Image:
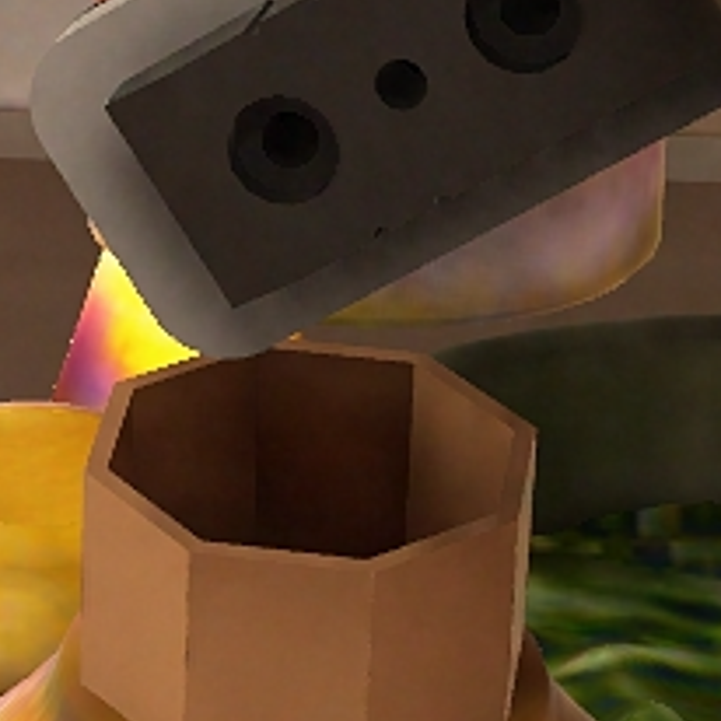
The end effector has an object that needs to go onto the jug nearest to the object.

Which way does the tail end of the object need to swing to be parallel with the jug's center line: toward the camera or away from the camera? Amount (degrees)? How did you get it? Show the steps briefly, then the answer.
Lower end at (371, 237)
10 mm back along its center line: (375, 86)
If it were straight, that would be at (377, 96)
The difference has a component of 13.1 px away from the camera
At about 7.37 px/mm, that's 13.1 / 7.37 = 1.8 mm
Its tail end leans asin(1.8 / 10) = 10° that way, so its lower end points toward the camera
So: toward, 10°

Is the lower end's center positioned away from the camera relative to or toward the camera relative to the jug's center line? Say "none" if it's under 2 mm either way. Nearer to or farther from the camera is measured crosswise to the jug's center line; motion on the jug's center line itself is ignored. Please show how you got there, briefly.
Lower end at (371, 237), jug at (312, 447)
Gap along the axis ≈ 18.3 mm
Pushed straight on, it lands at (360, 484)
Its miss has a component of 34.3 px toward the camera
Scale that way ≈ 8.06 px/mm
Offset = 34.3 / 8.06 = 4.3 mm
So: toward
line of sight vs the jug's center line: 59°
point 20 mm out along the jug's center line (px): (322, 179)
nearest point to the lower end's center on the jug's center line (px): (321, 202)
